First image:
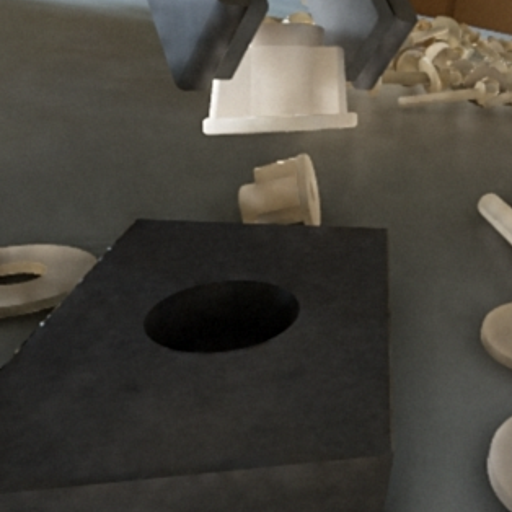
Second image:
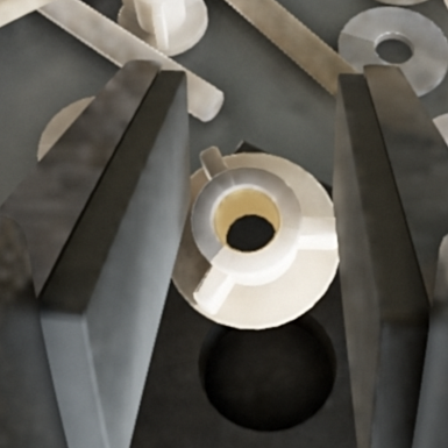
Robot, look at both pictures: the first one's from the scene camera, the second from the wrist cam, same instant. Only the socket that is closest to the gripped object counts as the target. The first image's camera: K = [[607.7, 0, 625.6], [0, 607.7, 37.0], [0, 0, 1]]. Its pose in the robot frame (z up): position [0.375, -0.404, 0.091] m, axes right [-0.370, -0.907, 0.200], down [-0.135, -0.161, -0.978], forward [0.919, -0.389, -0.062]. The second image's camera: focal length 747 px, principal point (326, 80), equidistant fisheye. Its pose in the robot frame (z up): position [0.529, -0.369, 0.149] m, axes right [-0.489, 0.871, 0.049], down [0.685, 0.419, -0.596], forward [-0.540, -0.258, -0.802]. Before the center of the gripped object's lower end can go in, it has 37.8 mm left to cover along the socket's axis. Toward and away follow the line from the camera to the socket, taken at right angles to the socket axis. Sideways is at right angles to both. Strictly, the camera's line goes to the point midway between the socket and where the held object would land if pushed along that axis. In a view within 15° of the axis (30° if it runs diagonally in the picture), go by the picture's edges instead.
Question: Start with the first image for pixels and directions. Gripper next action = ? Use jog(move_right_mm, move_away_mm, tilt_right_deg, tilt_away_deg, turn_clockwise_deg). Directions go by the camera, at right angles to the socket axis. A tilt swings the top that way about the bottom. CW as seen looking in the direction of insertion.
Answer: jog(-4.3, 6.2, 7, -15, 0)
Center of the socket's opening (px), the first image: (226, 313)
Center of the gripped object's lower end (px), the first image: (284, 129)
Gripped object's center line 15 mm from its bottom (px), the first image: (285, 46)
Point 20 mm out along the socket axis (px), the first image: (243, 211)
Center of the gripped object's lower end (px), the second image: (252, 241)
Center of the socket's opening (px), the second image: (267, 364)
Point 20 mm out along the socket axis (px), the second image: (264, 331)
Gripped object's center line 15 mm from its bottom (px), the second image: (247, 224)
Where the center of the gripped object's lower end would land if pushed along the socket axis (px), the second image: (260, 325)
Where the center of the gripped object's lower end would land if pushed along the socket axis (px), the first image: (250, 329)

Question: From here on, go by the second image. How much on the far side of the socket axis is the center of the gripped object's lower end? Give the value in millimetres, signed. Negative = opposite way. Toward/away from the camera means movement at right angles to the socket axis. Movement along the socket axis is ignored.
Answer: 7

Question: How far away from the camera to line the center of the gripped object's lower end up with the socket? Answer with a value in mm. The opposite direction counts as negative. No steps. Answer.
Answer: -7
